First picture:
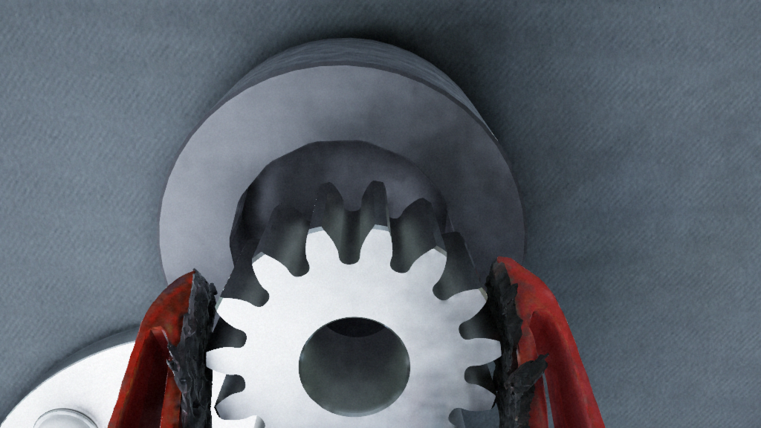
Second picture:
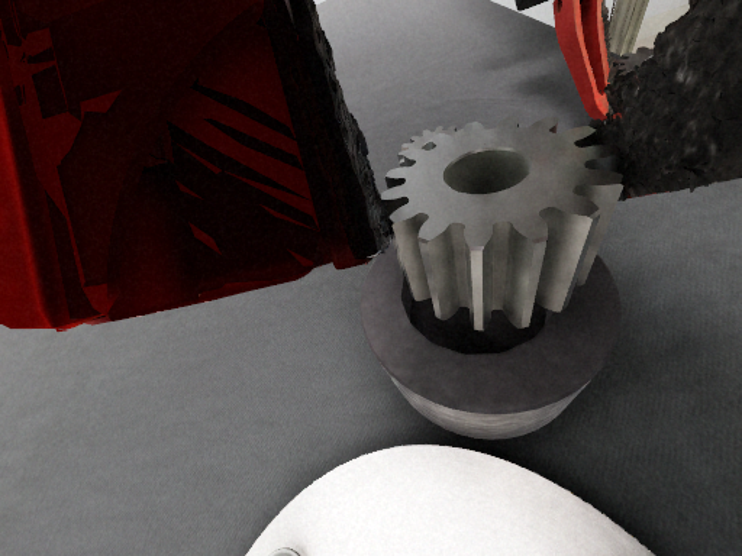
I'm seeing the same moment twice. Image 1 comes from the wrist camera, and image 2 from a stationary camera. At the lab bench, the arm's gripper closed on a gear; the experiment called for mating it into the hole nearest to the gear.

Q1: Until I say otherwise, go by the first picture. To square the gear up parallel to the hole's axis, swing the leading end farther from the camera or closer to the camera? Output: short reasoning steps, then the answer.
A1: Leading end at [356, 296]
20 mm back along its center line: [355, 350]
If it were straight, that would be at [354, 357]
The difference has a component of 6.9 px closer to the camera
At about 5.9 px/mm, that's 6.9 / 5.9 = 1.2 mm
Its tail end leans asin(1.2 / 20) = 3° that way, so its leading end points farther from the camera
Answer: Closer
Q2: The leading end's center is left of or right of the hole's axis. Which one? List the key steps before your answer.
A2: Leading end at [356, 296], hole at [342, 249]
Gap along the axis ≈ 15.1 mm
Pushed straight in, it lands at [357, 261]
Its miss has a component of 15.5 px right
Scale that way ≈ 5.18 px/mm
Offset = 15.5 / 5.18 = 3.0 mm
Answer: Right
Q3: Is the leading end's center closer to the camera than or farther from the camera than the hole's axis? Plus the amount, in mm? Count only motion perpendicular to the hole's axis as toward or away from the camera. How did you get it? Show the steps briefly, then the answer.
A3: The first picture: leading end at [356, 296], hole at [342, 249]
The second picture: leading end at [485, 258], hole at [471, 285]
Let g be the gap along the axis, d the offset away from the first picture's camera, and s the offset to the right in the first picture
s ≈ 3.0 mm
In the first picture it looks 8.1 mm out along the axis: 0.39 g + 0.92 d - 0.03 s = 8.1
In the second picture it looks 7.0 mm out along the axis: 0.56 g - 0.81 d + 0.17 s = 7.0
Solving: g = 15.2 mm, d = 2.5 mm
Answer: 2.5 mm farther
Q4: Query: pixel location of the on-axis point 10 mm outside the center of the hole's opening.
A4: [341, 270]
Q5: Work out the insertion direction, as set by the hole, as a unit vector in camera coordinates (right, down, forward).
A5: [-0.02, -0.34, 0.94]
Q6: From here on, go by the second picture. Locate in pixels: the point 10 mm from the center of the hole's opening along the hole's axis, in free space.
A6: [471, 265]
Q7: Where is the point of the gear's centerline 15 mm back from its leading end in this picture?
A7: [485, 211]
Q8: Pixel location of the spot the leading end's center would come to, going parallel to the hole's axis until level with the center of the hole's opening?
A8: [484, 290]
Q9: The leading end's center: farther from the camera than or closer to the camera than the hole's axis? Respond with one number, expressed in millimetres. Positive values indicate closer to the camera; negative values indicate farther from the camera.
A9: +1.7
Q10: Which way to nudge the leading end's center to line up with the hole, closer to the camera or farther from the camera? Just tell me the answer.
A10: Farther
